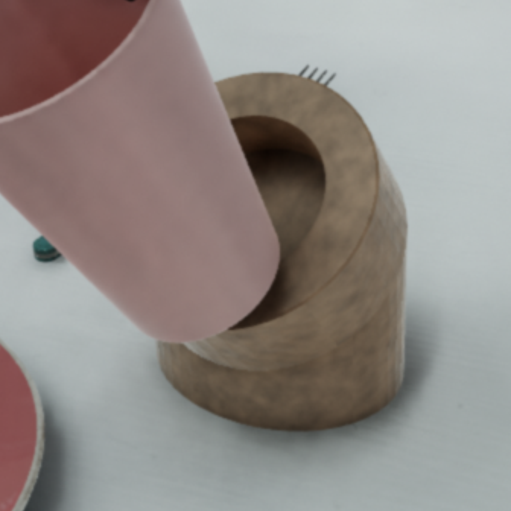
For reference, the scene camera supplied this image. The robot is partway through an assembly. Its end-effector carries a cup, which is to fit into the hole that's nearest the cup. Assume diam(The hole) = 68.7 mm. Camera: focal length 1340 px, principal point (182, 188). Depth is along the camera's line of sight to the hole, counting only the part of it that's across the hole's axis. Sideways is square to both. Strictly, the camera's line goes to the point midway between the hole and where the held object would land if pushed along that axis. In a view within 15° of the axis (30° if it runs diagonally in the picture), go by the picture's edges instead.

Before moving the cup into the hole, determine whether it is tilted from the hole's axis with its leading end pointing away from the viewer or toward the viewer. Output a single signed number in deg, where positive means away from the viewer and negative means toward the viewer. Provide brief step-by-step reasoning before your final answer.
If it were straight, the cup would be seen about 33° from end-on
It's seen about 46° from end-on
Its tail end leans 46 - 33 = 13° away from the viewer, so its leading end points toward the viewer
=> -13
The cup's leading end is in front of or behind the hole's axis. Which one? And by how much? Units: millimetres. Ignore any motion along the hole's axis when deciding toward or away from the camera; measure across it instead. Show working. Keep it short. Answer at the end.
Leading end at (203, 275), hole at (237, 194)
Gap along the axis ≈ 7.5 mm
Pushed straight in, it lands at (210, 283)
Its miss has a component of 51.4 px toward the viewer
Scale that way ≈ 2.24 px/mm
Offset = 51.4 / 2.24 = 22.9 mm
=> 22.9 mm in front
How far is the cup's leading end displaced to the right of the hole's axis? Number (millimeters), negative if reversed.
-28.7
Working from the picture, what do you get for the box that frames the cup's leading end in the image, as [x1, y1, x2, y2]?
[127, 211, 281, 345]
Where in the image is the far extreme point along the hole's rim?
(190, 140)
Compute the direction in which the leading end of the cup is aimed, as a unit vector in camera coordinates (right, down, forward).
[0.42, 0.64, 0.64]
